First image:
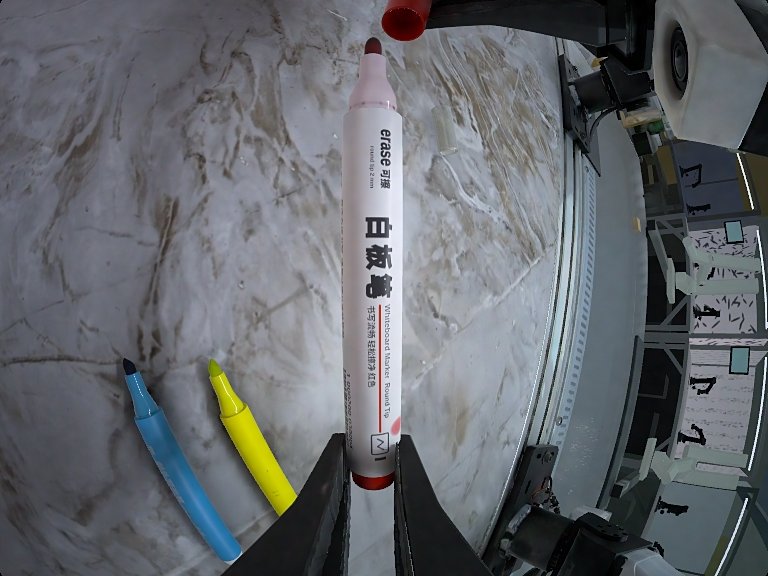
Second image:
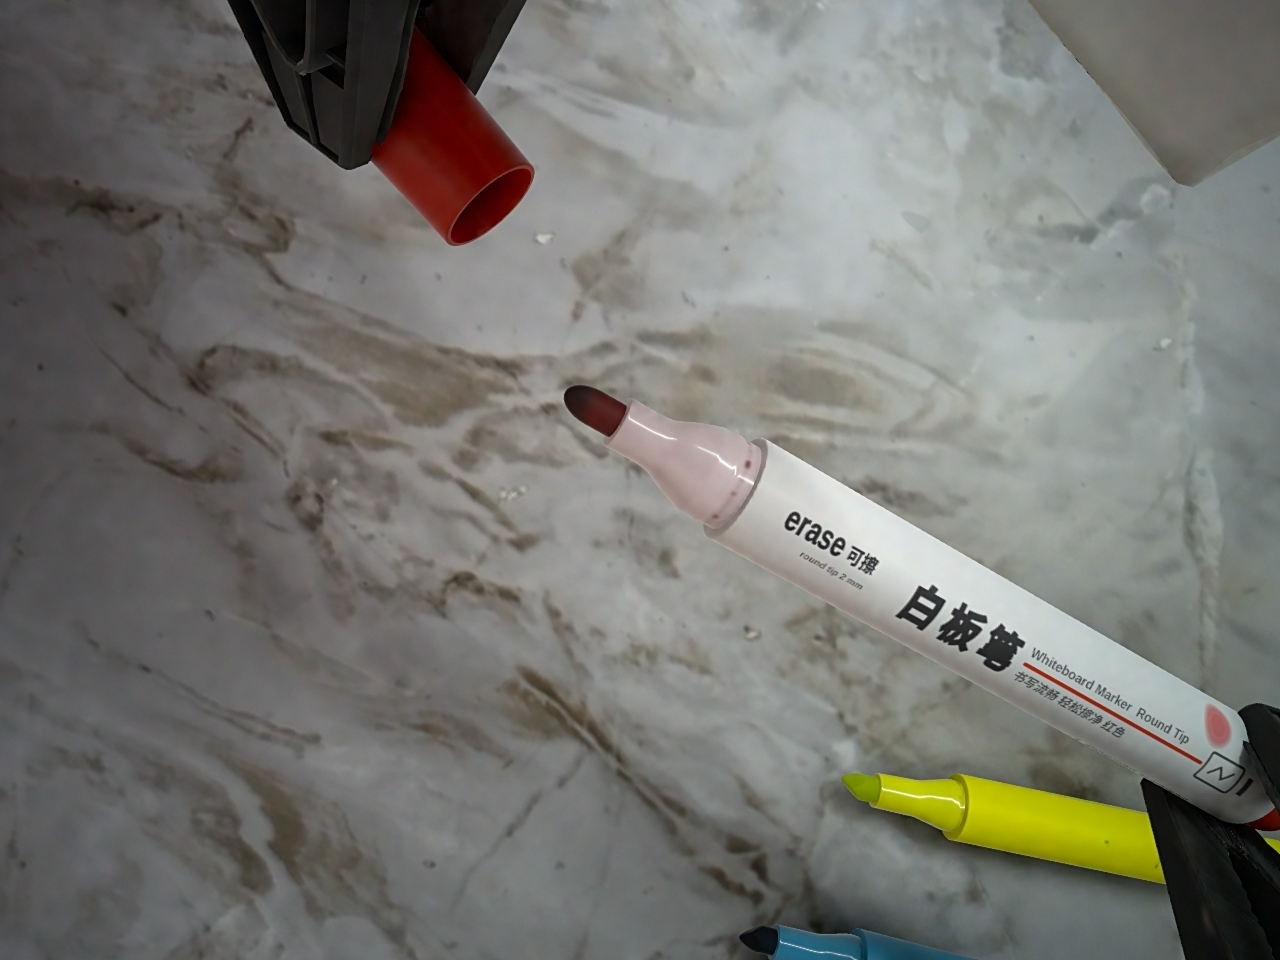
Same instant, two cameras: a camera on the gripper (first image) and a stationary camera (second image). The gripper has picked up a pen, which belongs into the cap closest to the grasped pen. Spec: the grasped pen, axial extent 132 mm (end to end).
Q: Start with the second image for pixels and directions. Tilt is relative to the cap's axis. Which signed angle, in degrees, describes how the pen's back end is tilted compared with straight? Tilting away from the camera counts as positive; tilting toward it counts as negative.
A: +18°

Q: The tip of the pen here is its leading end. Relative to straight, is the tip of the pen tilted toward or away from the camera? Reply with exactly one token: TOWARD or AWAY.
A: TOWARD

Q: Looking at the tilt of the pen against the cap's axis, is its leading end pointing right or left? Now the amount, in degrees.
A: Left, 19°

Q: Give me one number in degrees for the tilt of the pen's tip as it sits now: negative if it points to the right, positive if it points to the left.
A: +19°

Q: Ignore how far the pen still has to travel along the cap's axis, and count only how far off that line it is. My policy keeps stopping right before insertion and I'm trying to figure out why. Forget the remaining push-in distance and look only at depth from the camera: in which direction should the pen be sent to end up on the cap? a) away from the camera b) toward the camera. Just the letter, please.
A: a
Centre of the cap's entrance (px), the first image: [403, 24]
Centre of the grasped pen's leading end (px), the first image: [373, 37]
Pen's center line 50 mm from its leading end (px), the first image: [371, 205]
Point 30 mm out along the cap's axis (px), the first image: [390, 68]
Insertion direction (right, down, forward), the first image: [0.16, -0.95, 0.28]
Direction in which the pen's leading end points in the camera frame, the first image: [0.00, -0.99, -0.14]
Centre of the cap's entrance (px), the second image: [491, 206]
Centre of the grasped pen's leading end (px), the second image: [564, 391]
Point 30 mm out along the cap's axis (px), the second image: [637, 373]
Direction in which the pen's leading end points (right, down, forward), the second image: [-0.85, -0.47, -0.25]
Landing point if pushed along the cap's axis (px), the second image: [434, 240]
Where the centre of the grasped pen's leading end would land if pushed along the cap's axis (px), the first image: [387, 3]

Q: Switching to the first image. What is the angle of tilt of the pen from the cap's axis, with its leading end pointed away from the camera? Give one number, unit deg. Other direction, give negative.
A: -22

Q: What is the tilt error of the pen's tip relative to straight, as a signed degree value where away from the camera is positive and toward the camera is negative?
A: -22°
